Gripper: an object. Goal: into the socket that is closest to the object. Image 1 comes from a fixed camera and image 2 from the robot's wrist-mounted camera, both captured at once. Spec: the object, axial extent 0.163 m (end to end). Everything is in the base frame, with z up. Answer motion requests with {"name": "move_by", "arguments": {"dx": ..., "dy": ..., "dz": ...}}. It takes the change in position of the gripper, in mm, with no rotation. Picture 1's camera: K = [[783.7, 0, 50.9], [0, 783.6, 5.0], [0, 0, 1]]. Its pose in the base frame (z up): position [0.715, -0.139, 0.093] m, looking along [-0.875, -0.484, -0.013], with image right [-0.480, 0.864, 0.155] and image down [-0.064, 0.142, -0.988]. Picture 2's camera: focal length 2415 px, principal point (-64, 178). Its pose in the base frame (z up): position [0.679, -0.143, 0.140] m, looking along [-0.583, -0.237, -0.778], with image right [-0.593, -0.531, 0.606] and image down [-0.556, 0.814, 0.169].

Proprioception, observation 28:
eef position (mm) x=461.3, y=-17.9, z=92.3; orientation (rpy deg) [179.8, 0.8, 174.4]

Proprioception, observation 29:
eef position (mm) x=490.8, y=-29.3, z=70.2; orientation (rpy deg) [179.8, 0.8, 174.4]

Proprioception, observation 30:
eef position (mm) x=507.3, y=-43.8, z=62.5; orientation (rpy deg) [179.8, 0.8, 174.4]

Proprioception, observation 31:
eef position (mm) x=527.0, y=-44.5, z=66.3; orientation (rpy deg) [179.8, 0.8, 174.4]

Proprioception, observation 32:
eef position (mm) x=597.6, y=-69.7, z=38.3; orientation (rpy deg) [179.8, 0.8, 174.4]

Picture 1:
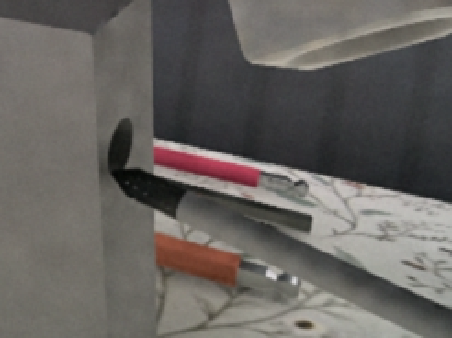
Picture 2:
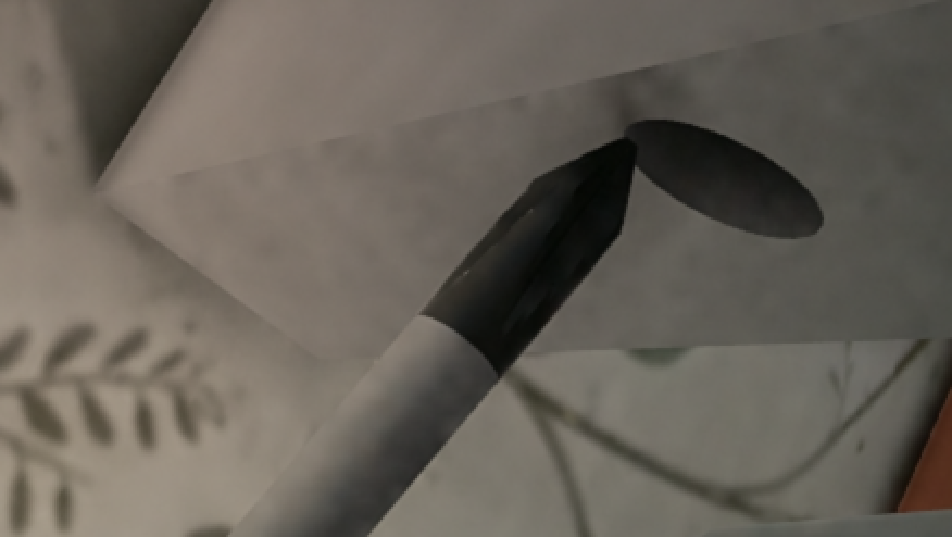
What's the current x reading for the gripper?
597.6 mm
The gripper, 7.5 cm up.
{"name": "move_by", "arguments": {"dx": 0.0, "dy": 0.0, "dz": 75.0}}
